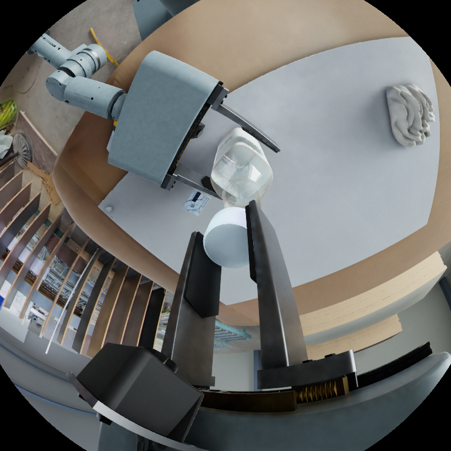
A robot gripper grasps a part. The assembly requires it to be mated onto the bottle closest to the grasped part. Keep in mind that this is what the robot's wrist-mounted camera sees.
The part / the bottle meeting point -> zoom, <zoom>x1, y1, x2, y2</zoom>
<zoom>170, 130, 300, 260</zoom>
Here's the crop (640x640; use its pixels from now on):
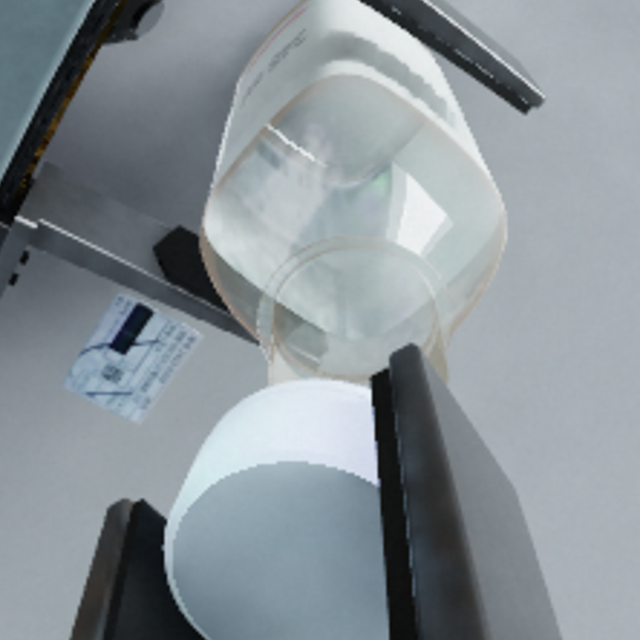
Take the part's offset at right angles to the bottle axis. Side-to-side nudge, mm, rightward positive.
6.5 mm
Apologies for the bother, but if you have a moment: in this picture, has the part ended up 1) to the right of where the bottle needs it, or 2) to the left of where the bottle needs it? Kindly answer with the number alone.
2
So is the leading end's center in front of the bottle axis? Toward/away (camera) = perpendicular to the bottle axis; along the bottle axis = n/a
Yes
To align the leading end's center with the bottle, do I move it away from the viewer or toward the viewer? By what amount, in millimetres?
Away, 7.2 mm
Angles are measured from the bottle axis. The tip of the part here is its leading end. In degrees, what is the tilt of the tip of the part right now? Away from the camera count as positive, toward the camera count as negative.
+13°
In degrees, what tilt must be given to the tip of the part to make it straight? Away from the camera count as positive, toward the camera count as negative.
-13°
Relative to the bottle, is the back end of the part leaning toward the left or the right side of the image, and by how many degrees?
Toward the left side, 7 degrees
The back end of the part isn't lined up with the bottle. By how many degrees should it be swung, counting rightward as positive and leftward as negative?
+7°
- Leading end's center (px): [322, 496]
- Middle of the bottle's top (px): [359, 383]
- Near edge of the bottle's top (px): [357, 306]
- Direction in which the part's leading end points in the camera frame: [0.17, -0.49, 0.86]
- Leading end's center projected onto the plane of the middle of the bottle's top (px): [321, 352]
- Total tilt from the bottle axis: 14°
